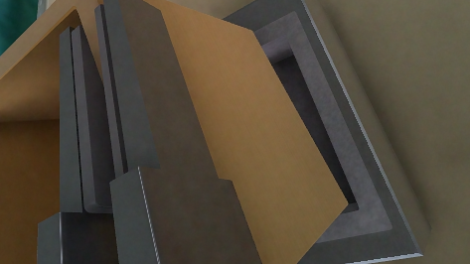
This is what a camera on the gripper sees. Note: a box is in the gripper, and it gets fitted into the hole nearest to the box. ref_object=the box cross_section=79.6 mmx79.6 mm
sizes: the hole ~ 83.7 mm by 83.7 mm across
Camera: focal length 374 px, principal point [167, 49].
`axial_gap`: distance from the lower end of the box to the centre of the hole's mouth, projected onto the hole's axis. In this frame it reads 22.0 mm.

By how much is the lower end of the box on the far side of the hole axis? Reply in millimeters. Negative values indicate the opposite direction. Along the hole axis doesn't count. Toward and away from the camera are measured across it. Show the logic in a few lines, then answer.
Leading end at [221, 147], hole at [241, 141]
Gap along the axis ≈ 22.0 mm
Pushed straight in, it lands at [242, 146]
Its miss has a component of 1.0 px nearer to the camera
Scale that way ≈ 1.78 px/mm
Offset = 1.0 / 1.78 = 0.6 mm
So: -0.6
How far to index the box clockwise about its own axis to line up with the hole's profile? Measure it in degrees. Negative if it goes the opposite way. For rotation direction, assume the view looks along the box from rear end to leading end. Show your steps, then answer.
Across its leading end, its midline runs from [187, 72] to [261, 235]
Matched to the hole, that would run from [193, 68] to [252, 238]
So it's rolled about 6° anticlockwise
So: 6
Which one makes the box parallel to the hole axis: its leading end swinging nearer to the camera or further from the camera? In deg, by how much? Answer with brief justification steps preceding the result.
Leading end at [221, 147]
50 mm back along its center line: [154, 162]
If it were straight, that would be at [152, 150]
The difference has a component of 2.0 px nearer to the camera
At about 2.15 px/mm, that's 2.0 / 2.15 = 0.9 mm
Its rear end leans asin(0.9 / 50) = 1° that way, so its leading end points further from the camera
So: 1° nearer
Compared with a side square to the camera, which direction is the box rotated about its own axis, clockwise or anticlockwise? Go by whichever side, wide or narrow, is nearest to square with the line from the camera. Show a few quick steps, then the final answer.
Across its leading end, its midline runs from [187, 72] to [261, 235]
Square to the camera, that would run from [200, 65] to [244, 239]
So it's rolled about 12° anticlockwise
So: anticlockwise
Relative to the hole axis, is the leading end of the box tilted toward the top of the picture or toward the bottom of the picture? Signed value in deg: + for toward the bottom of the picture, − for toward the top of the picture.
-5
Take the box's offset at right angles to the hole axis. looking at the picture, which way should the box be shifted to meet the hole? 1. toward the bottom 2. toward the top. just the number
2
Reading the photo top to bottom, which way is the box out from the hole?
Toward the bottom
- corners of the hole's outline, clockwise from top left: [160, 95], [285, 34], [360, 210], [198, 244]
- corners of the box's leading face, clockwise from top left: [134, 108], [252, 29], [349, 204], [191, 260]
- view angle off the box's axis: 29°
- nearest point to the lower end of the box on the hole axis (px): [219, 142]
